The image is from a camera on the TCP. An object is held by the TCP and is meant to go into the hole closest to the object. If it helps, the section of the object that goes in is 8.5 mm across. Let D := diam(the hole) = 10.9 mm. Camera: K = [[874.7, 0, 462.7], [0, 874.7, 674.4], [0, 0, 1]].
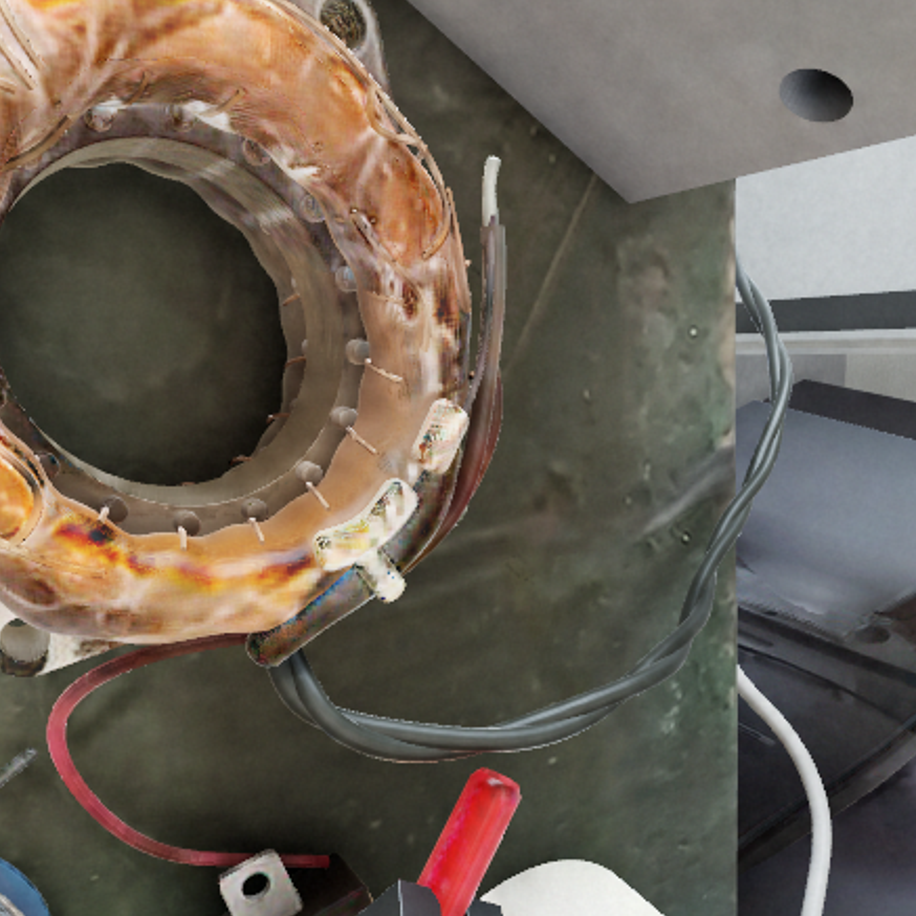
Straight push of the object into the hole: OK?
Not yet. Move the object 3 mm further from the camera. Then slide it straight in.

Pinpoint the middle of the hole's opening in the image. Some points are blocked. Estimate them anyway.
[815, 96]

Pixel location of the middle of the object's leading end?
[500, 777]

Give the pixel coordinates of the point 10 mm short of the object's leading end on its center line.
[471, 836]

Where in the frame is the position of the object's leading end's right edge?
[525, 789]

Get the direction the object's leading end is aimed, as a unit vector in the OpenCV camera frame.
[0.43, -0.90, -0.07]

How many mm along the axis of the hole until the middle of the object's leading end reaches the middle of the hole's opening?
109 mm

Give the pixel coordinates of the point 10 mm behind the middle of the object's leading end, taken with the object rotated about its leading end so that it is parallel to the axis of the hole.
[472, 837]

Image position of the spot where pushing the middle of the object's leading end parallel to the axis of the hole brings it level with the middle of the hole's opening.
[819, 80]

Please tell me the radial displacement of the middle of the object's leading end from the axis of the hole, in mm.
3
